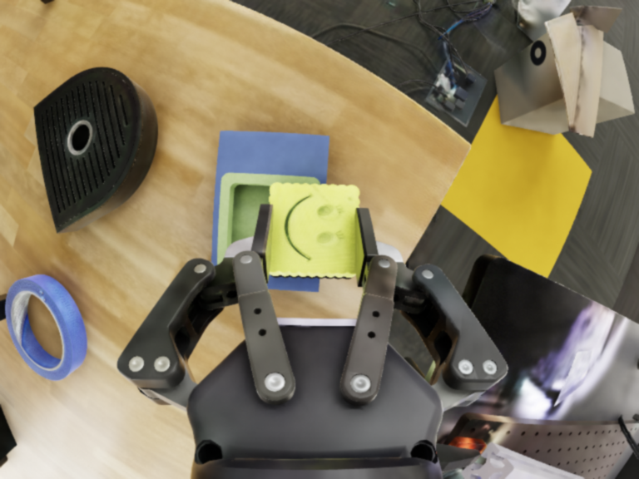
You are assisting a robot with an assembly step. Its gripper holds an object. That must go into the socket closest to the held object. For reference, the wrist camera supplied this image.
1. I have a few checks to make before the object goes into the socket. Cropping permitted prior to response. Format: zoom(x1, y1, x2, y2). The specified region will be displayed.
zoom(170, 150, 420, 400)
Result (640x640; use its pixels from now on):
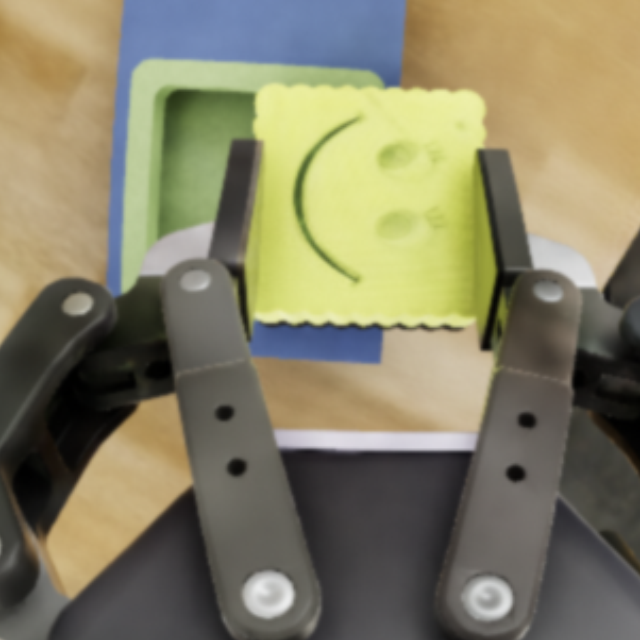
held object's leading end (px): [365, 222]
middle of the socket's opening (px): [249, 192]
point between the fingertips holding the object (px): [368, 175]
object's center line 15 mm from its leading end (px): [367, 204]
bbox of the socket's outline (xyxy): [144, 83, 359, 301]
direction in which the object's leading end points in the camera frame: [-0.05, 0.25, 0.97]
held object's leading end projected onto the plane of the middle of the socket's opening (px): [363, 218]
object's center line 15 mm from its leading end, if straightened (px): [367, 228]
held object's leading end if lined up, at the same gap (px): [243, 194]

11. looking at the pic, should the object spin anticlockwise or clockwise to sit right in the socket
clockwise

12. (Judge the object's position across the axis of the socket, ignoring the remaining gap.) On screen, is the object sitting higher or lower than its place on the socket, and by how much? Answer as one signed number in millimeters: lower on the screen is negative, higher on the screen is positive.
-7 mm

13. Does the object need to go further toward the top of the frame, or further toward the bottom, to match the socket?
Further toward the top

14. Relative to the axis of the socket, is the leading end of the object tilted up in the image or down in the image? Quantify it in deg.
20° down

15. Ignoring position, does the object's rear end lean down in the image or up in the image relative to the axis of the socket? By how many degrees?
20° up
